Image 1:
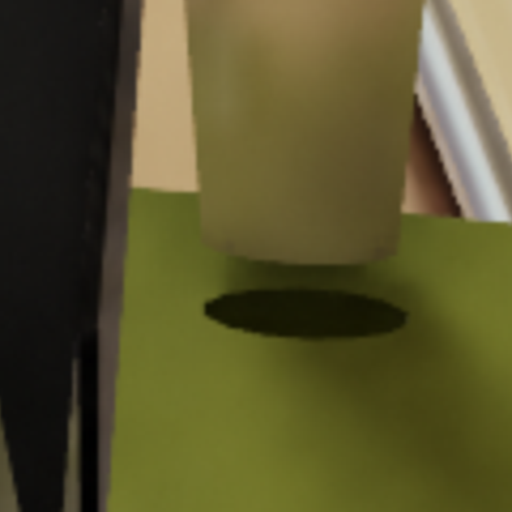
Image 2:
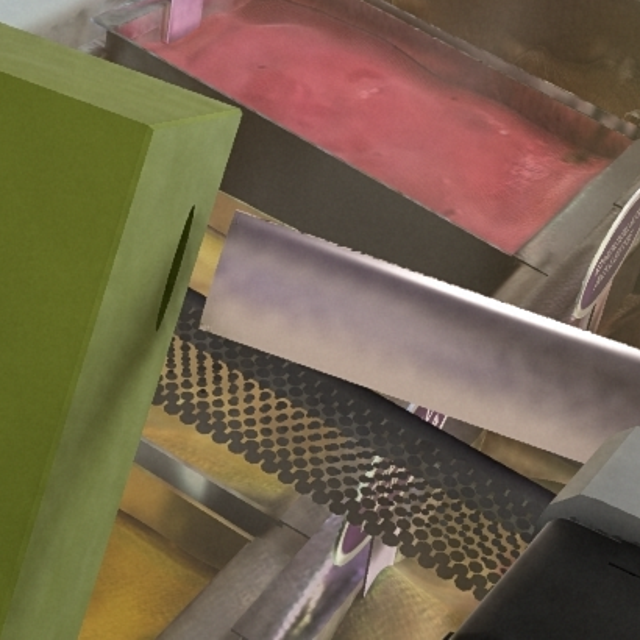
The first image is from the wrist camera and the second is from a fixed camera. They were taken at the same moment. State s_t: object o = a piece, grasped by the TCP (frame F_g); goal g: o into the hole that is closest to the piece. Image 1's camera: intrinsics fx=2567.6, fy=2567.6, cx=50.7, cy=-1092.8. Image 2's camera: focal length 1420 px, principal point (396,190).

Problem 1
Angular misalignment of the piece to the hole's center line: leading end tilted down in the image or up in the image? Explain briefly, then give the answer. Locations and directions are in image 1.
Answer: Leading end at (299,244)
30 mm back along its center line: (301,124)
If it were straight, that would be at (299,169)
The difference has a component of 45.5 px up in the image
At about 14.49 px/mm, that's 45.5 / 14.49 = 3.1 mm
Its back end leans asin(3.1 / 30) = 6° that way, so its leading end points down in the image
=> down
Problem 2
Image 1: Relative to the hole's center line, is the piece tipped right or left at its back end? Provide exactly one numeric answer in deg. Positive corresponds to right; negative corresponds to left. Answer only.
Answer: 1
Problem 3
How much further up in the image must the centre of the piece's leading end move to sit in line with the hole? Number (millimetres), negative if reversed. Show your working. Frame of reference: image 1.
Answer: Leading end at (299,244), hole at (305,313)
Gap along the axis ≈ 4.0 mm
Pushed straight in, it lands at (299,253)
Its miss has a component of 60.3 px up in the image
Scale that way ≈ 13.23 px/mm
Offset = 60.3 / 13.23 = 4.6 mm
=> -4.6
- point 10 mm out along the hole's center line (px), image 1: (305,293)
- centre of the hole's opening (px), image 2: (175,269)
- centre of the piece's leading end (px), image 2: (217,269)
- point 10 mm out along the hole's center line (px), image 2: (248,297)
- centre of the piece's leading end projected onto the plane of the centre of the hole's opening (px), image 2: (188,258)
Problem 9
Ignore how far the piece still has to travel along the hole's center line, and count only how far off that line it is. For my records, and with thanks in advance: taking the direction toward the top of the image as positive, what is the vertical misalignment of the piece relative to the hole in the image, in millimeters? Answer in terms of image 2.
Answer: +1.9 mm
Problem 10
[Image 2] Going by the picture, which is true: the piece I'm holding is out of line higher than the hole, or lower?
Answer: higher
